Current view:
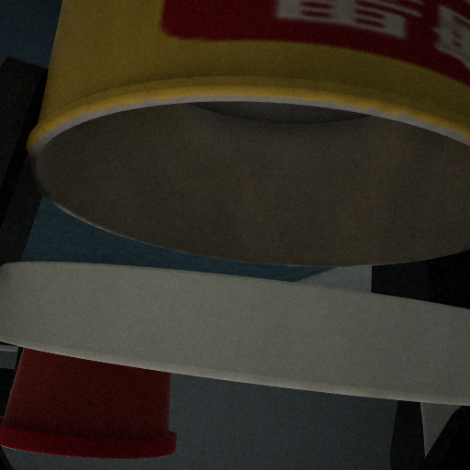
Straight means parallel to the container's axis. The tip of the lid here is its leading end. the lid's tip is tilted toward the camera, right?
yes

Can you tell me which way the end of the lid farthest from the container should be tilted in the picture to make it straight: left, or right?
Right

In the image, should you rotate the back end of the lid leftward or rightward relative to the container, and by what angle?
Rightward, 1.6°

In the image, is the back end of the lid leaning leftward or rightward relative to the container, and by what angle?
Leftward, 1.6°

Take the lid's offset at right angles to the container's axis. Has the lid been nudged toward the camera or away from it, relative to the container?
Away from it
